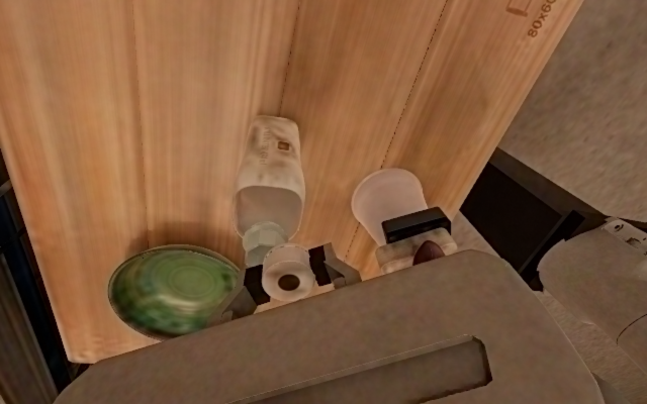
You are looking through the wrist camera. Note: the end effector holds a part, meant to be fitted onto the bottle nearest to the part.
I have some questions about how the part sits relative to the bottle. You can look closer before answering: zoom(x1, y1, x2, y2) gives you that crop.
zoom(190, 160, 360, 330)
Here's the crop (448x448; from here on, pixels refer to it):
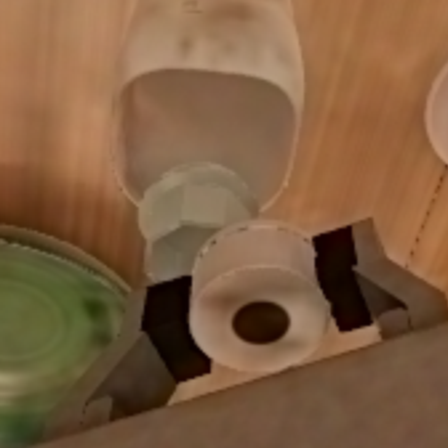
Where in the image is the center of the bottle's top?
(196, 260)
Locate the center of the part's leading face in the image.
(260, 271)
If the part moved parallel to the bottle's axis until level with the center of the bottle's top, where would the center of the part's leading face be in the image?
(260, 258)
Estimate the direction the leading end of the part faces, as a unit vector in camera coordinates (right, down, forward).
[-0.11, -0.48, 0.87]
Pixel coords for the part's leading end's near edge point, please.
(263, 217)
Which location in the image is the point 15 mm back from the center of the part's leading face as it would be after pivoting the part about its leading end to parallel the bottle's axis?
(261, 319)
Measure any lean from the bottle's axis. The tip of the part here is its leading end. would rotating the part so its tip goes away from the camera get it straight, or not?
no
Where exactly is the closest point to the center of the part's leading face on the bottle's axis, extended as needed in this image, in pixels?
(195, 273)
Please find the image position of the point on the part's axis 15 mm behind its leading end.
(261, 315)
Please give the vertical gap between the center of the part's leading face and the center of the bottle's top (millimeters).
4.4 mm
